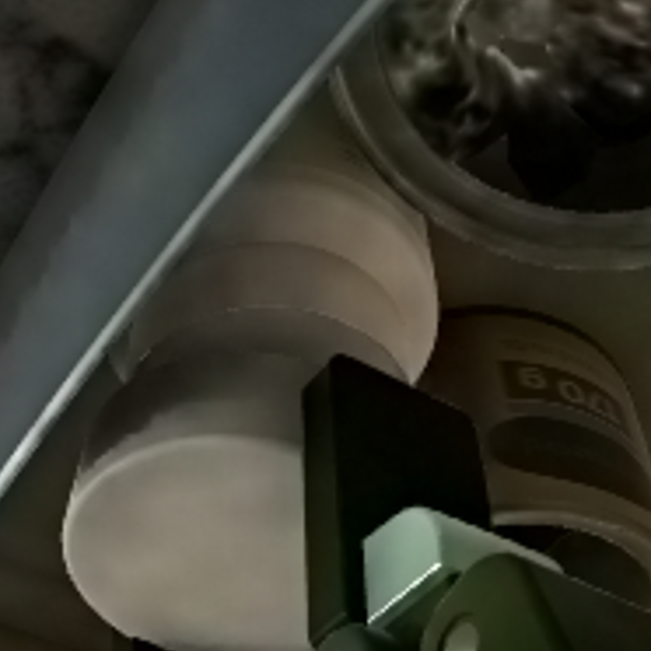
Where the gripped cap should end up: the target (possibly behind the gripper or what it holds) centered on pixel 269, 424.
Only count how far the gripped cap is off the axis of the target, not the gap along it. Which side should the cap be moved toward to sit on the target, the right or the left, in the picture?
right

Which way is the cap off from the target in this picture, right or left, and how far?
Left, 2 mm

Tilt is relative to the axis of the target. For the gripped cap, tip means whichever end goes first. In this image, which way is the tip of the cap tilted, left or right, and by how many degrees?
Right, 4 degrees

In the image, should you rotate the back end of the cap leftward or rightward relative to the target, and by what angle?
Rightward, 4°

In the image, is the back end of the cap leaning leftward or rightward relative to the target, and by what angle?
Leftward, 4°

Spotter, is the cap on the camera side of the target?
No

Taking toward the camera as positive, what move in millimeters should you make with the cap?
3 mm
